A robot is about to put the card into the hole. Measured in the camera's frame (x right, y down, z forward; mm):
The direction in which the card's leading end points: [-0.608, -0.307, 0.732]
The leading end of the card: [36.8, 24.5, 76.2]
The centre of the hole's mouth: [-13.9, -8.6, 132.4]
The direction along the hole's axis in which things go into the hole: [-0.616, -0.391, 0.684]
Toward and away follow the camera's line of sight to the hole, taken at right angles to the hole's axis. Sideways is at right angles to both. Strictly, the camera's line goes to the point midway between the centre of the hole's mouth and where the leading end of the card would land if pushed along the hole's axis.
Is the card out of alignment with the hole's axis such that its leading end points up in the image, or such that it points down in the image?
down
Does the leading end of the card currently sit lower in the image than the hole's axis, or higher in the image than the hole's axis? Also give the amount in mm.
0.7 mm lower
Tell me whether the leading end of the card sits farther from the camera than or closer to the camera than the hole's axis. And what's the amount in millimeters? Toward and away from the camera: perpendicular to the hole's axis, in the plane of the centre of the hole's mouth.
0.4 mm farther
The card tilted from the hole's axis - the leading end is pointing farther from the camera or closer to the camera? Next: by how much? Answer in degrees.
4.1° farther
